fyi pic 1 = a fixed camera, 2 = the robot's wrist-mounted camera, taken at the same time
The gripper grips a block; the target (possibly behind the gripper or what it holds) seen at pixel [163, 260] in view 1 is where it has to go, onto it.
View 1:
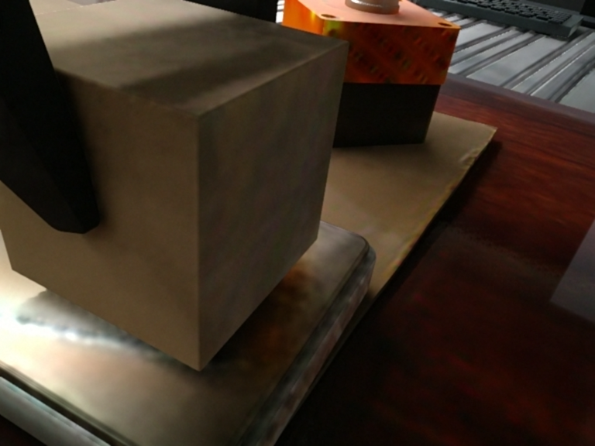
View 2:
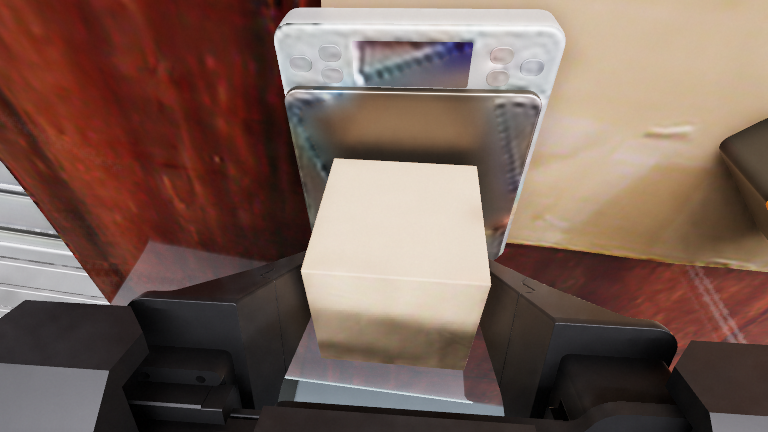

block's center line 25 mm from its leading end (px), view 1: [175, 176]
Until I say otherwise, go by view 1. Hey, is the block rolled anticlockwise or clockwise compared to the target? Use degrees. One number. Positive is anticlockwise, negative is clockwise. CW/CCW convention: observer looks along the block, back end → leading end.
-1
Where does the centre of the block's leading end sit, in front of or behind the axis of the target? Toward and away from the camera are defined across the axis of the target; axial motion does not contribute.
in front
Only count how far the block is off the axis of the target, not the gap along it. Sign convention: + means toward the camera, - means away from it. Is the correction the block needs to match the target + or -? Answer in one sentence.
The correction is -.
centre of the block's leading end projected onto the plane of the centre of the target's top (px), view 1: [178, 273]
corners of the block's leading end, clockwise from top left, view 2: [333, 157], [477, 165], [458, 258], [343, 250]
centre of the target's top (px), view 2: [407, 191]
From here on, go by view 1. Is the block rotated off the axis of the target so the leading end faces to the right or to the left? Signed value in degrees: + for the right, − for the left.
1
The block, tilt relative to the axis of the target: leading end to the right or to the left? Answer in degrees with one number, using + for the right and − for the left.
1
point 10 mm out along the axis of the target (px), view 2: [407, 206]
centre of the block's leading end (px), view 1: [178, 253]
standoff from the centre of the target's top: 7.2 mm
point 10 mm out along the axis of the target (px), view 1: [162, 233]
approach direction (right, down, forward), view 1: [-0.12, 0.82, 0.56]
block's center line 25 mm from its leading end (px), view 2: [399, 254]
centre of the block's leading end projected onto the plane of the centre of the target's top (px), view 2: [402, 202]
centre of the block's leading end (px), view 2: [402, 213]
